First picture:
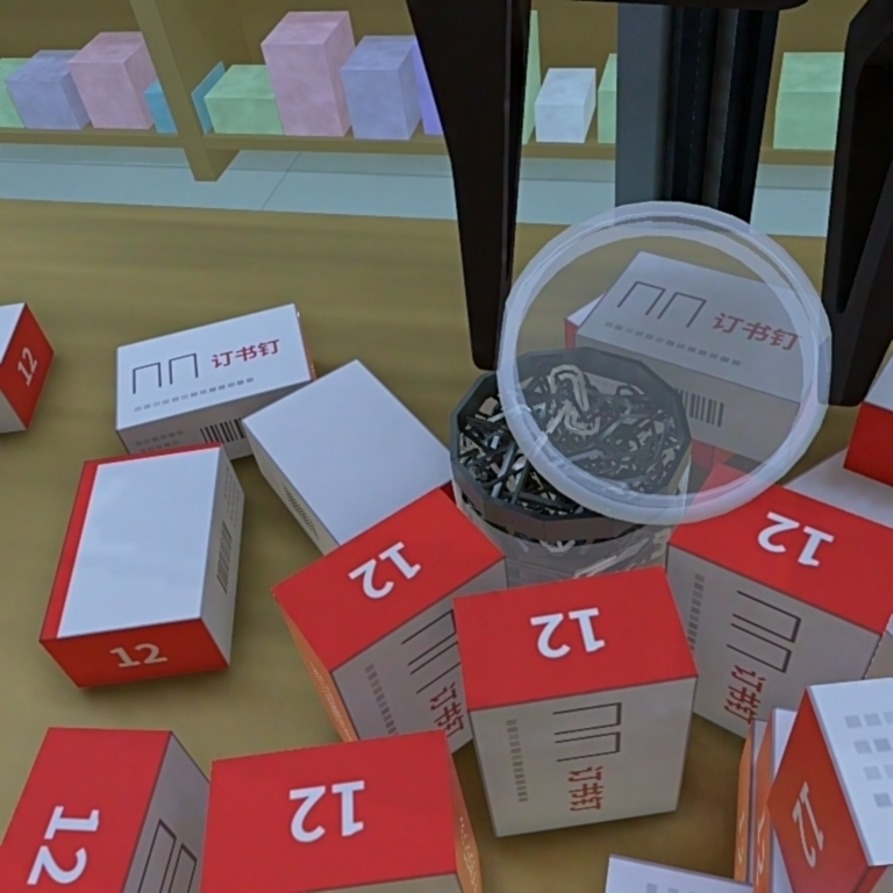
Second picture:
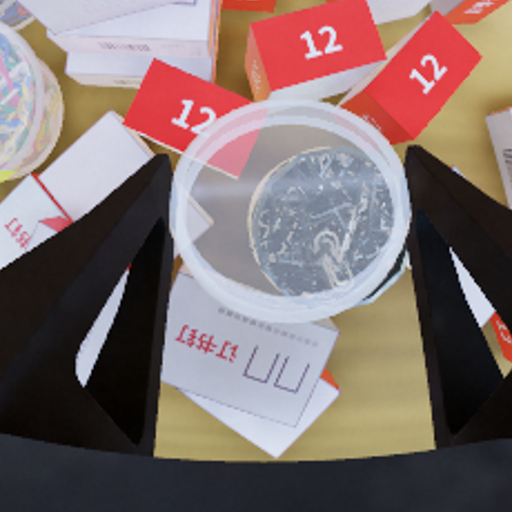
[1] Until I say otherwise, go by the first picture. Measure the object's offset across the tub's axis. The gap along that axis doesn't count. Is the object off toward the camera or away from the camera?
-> toward the camera
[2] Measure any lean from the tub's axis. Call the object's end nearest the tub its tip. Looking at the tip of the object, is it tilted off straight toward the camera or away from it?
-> Away
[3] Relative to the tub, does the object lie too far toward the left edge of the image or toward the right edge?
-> It lies too far toward the right edge.
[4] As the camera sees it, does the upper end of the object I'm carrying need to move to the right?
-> No
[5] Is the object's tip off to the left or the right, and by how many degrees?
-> The left, 4°
